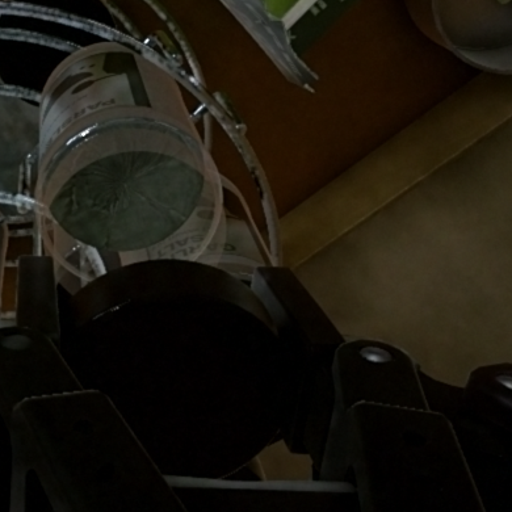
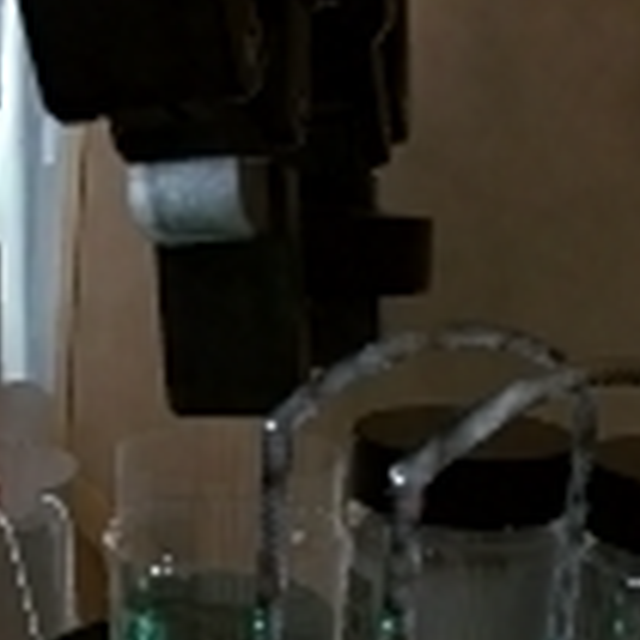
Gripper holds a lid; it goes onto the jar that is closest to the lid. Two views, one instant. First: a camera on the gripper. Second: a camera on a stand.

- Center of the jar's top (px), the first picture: [128, 209]
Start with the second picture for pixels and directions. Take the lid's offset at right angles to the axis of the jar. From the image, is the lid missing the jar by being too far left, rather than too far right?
No
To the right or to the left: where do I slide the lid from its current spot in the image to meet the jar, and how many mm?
To the left, 11.4 mm
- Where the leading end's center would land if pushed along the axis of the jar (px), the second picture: [291, 529]
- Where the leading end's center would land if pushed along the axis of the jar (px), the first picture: [137, 251]
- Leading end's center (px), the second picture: [300, 281]
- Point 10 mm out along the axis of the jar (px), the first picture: [132, 228]
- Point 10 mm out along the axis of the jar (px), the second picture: [229, 473]
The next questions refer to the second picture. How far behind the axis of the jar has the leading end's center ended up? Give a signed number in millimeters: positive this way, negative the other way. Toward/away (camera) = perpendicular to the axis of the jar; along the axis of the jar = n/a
-0.4
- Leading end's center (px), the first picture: [159, 359]
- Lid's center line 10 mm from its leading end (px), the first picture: [165, 392]
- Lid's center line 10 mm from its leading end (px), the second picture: [302, 223]
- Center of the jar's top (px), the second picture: [228, 526]
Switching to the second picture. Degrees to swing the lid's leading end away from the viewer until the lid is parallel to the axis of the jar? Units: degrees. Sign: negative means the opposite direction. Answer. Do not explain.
0
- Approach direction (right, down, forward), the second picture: [-0.02, 0.95, 0.30]
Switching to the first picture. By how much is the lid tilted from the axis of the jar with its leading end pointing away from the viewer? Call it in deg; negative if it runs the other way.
-1
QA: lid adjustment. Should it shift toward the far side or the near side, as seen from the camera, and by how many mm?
Near side, 11.4 mm
